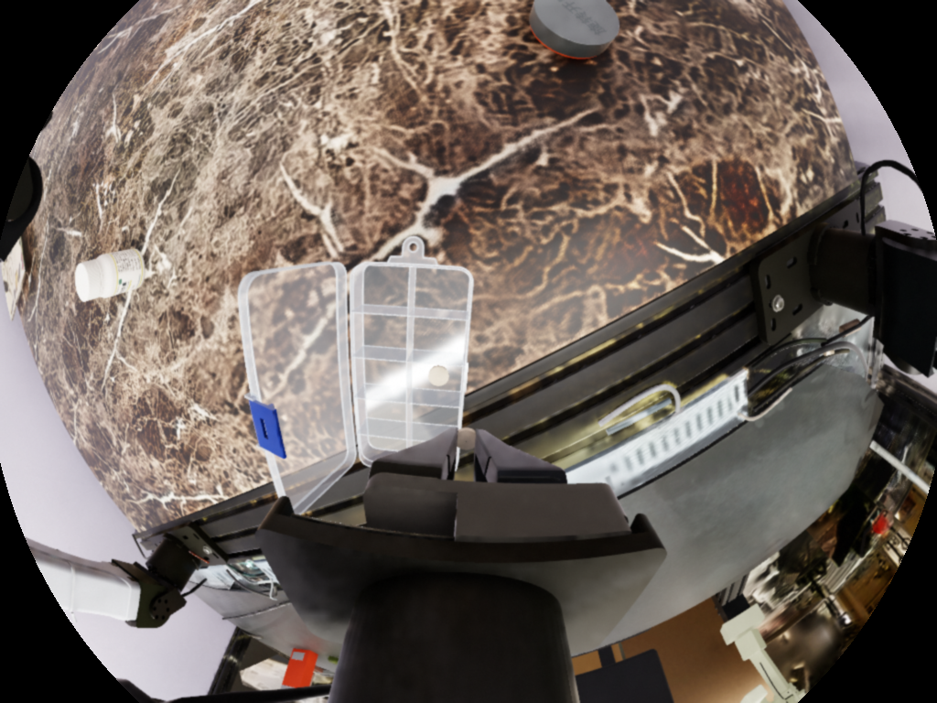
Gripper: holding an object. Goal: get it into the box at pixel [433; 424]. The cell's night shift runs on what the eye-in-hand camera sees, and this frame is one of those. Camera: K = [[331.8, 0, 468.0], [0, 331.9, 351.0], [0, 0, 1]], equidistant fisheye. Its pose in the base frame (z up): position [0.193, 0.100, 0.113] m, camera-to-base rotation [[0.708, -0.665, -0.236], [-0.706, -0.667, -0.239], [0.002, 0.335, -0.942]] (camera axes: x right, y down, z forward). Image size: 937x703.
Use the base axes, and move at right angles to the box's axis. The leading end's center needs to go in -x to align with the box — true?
Yes
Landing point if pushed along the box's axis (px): [466, 415]
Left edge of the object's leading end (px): [454, 435]
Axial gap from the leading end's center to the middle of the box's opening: 20 mm
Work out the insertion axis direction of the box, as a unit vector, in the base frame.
[0.00, 0.00, -1.00]
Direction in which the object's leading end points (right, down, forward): [0.00, -0.33, 0.95]
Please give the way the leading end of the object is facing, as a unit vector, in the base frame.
[-0.01, -0.01, -1.00]
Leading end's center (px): [466, 436]
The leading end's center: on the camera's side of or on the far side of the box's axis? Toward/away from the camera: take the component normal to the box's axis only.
Camera's side
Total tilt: 0.6°
